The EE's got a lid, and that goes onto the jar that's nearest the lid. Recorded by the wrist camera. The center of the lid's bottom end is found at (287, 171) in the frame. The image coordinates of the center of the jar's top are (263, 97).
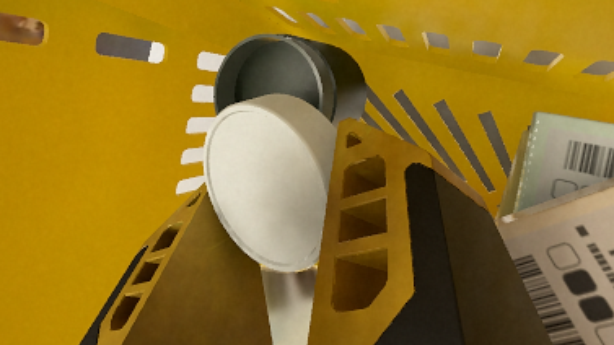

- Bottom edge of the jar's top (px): (280, 160)
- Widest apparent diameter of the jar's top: 127 px
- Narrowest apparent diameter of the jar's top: 108 px
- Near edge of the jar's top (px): (320, 78)
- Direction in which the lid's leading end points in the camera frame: [0.62, -0.18, 0.77]
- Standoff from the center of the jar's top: 9.1 mm
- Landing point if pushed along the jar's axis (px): (299, 165)
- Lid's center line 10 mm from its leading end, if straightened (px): (273, 179)
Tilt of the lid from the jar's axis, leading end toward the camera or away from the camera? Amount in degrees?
Toward, 15 degrees
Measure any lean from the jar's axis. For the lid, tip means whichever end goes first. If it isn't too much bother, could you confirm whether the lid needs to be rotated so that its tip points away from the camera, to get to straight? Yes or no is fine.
Yes
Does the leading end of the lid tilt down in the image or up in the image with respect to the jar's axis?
Up
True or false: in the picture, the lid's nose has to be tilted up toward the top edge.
False
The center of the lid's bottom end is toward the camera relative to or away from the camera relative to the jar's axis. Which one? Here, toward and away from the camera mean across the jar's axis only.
Toward
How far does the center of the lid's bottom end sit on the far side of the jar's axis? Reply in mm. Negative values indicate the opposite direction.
-7.1
